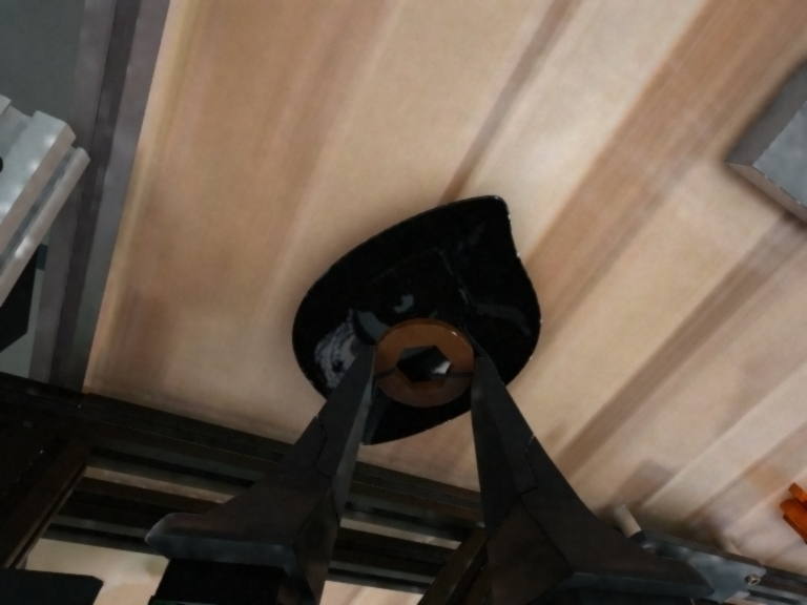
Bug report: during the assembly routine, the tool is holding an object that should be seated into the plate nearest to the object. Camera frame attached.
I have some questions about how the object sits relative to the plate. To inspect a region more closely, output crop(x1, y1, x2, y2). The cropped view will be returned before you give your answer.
crop(170, 140, 620, 590)
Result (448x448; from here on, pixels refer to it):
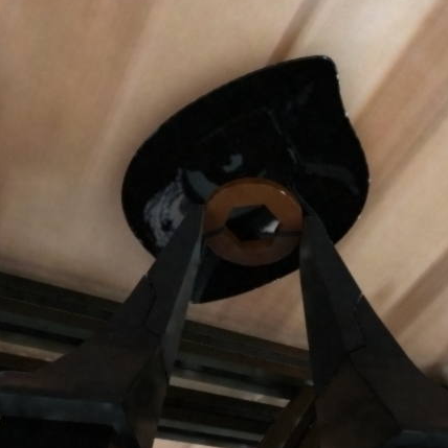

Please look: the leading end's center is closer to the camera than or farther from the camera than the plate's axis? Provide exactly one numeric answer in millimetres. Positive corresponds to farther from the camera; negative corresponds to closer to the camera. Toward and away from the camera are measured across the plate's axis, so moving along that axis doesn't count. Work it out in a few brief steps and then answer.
Leading end at (251, 219), plate at (249, 199)
Gap along the axis ≈ 3.4 mm
Pushed straight in, it lands at (250, 214)
Its miss has a component of 14.8 px farther from the camera
Scale that way ≈ 2.17 px/mm
Offset = 14.8 / 2.17 = 6.8 mm
Answer: 6.8

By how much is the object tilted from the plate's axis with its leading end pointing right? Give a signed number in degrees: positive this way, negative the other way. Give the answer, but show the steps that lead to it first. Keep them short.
Leading end at (251, 219)
10 mm back along its center line: (251, 237)
If it were straight, that would be at (256, 237)
The difference has a component of 4.5 px left
At about 2.87 px/mm, that's 4.5 / 2.87 = 1.6 mm
Its tail end leans asin(1.6 / 10) = 9° that way, so its leading end points right
Answer: 9

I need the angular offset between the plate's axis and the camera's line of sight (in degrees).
35

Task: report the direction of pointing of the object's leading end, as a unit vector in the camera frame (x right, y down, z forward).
[0.05, -0.47, 0.88]

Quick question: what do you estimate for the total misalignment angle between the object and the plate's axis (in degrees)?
9
